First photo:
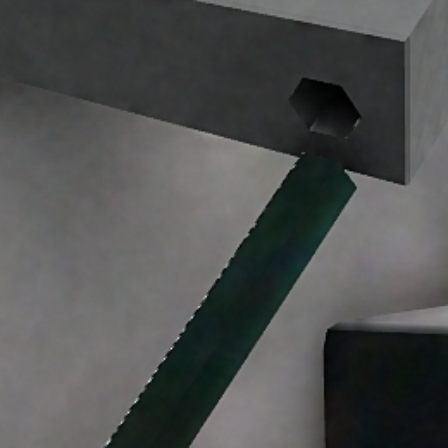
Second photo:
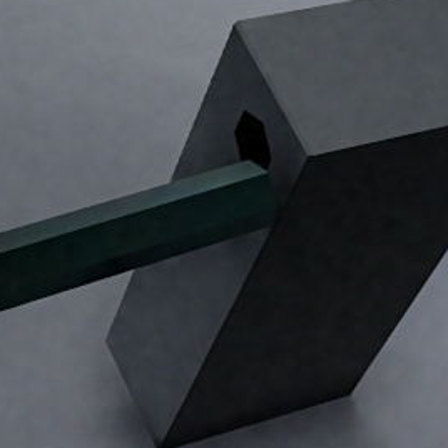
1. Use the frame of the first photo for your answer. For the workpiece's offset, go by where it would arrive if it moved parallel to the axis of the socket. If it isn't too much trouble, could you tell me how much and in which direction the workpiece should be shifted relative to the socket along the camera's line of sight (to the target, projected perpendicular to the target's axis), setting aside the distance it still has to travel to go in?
6 mm toward the camera
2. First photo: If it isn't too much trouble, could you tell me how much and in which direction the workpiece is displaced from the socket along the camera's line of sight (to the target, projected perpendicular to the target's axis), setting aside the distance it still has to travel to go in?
6 mm away from the camera
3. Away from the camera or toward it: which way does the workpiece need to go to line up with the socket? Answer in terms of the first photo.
toward
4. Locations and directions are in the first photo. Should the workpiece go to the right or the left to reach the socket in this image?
The left
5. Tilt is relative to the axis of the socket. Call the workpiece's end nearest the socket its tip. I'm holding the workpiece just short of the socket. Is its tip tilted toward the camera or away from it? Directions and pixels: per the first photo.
Toward the camera.
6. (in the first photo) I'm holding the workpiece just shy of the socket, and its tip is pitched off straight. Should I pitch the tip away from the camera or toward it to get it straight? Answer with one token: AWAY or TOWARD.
AWAY
